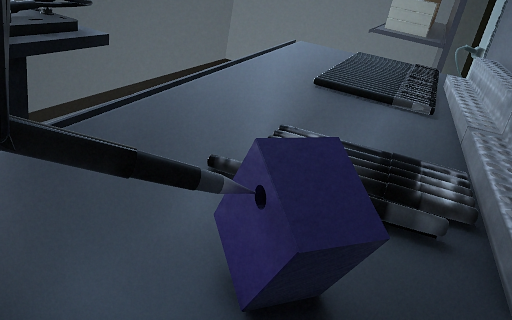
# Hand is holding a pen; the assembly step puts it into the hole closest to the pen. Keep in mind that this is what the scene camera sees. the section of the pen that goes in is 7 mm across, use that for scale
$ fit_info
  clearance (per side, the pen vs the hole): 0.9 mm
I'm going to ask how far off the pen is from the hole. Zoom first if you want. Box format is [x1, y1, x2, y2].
[170, 130, 280, 240]
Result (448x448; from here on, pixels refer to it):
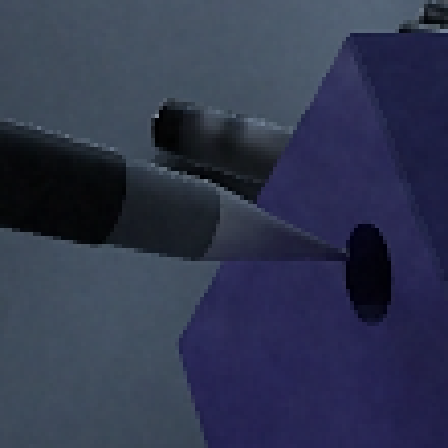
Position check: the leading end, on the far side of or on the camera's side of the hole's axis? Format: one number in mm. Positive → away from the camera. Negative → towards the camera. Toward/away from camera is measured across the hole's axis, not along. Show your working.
Leading end at (348, 257), hole at (368, 273)
Gap along the axis ≈ 0.3 mm
Pushed straight in, it lands at (351, 256)
Its miss has a component of 14.9 px away from the camera
Scale that way ≈ 5.2 px/mm
Offset = 14.9 / 5.2 = 2.9 mm
So: 2.9
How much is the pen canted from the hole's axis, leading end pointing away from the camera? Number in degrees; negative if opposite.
5
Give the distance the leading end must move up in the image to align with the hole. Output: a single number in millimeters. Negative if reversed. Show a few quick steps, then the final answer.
Leading end at (348, 257), hole at (368, 273)
Gap along the axis ≈ 0.3 mm
Pushed straight in, it lands at (351, 256)
Its miss has a component of 18.2 px up in the image
Scale that way ≈ 11.4 px/mm
Offset = 18.2 / 11.4 = 1.6 mm
So: -1.6
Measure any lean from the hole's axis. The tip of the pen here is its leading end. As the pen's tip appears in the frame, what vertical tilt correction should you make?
Tip tilted up
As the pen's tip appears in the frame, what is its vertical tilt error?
Tip tilted down
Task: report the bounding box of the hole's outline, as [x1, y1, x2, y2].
[344, 222, 392, 324]
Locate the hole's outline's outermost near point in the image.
(392, 271)
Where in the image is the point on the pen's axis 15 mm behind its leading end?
(200, 221)
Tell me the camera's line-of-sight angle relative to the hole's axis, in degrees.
63
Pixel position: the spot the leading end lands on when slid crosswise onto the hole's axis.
(364, 274)
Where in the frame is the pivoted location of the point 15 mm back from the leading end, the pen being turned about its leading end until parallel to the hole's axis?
(191, 269)
